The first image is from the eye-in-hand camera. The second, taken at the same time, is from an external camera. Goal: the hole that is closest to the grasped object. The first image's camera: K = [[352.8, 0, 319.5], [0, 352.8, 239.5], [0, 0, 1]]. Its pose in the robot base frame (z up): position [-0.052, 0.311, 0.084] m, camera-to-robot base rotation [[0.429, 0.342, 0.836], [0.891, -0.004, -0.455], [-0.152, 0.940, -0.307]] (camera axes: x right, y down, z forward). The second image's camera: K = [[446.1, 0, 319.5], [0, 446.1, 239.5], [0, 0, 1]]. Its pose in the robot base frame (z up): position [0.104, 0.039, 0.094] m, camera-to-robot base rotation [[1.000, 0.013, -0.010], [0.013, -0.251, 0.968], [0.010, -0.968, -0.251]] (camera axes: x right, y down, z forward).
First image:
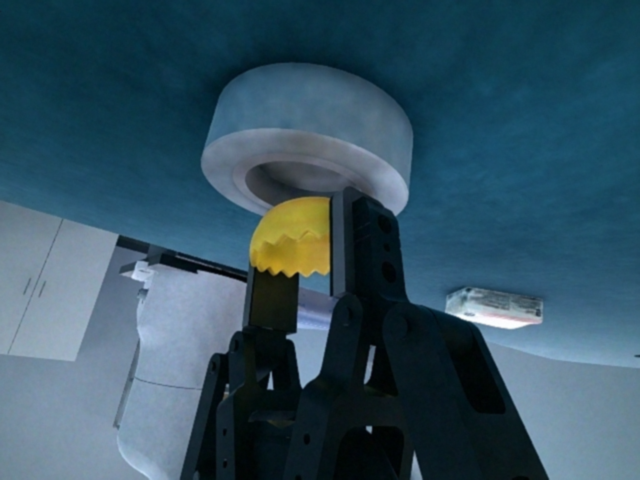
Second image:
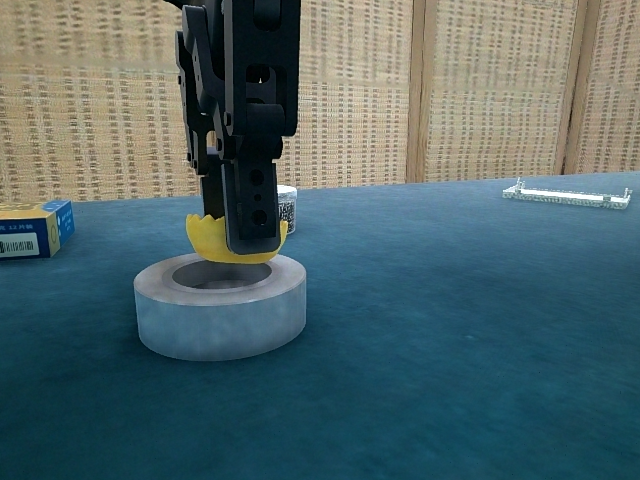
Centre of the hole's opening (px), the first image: [304, 192]
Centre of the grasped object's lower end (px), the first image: [308, 212]
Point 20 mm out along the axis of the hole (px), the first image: [295, 240]
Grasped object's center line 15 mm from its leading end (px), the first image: [311, 246]
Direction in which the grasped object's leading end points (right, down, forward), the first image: [-0.09, -0.92, 0.37]
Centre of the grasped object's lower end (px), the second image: [235, 261]
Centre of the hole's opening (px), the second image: [223, 272]
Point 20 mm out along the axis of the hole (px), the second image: [221, 231]
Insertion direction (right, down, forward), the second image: [-0.01, 0.97, 0.25]
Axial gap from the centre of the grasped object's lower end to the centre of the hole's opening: 5.6 mm
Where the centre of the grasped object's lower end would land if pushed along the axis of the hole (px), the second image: [236, 272]
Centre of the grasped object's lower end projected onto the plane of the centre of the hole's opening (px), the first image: [310, 199]
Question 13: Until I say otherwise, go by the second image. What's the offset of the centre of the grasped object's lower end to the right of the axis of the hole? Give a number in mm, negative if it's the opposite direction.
6.1
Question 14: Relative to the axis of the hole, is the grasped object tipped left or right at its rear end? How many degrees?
Right, 5.8°
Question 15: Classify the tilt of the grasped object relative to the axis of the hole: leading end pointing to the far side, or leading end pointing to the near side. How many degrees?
Near side, 13.5°
